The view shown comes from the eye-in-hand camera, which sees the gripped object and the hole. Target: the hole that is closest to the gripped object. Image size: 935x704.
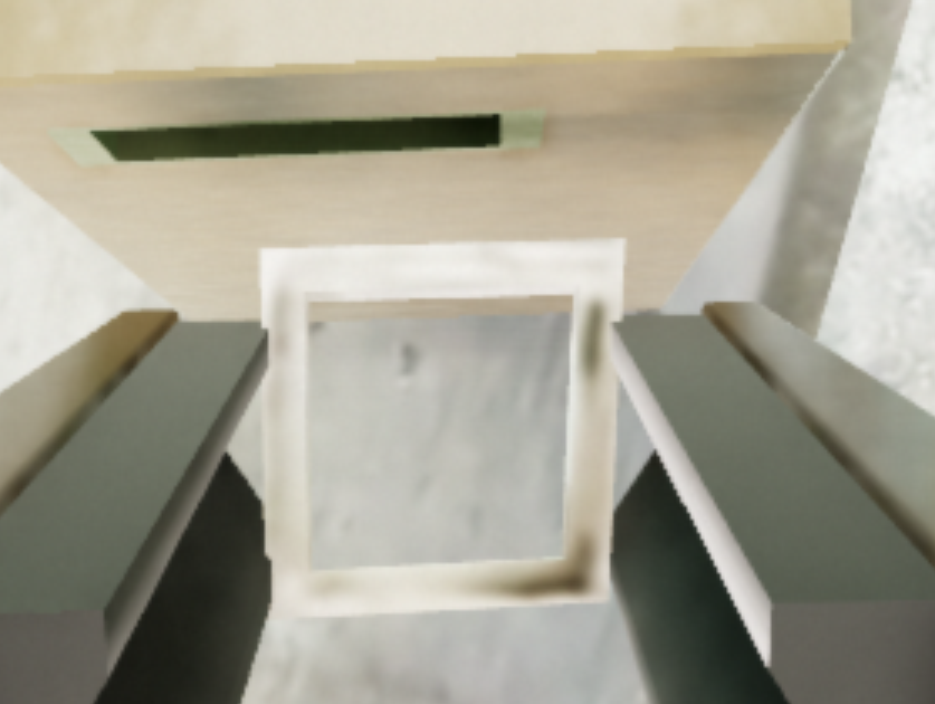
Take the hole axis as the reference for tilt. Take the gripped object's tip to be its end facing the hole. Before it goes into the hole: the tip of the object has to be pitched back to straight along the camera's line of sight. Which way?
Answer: Away from the lens

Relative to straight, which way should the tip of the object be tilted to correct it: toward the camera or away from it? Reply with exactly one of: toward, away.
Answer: away

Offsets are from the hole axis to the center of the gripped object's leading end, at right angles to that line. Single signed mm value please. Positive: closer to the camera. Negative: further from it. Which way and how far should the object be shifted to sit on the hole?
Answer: -3

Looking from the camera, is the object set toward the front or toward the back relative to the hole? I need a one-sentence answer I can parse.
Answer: It is set toward the front.

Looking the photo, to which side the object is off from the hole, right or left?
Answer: Right
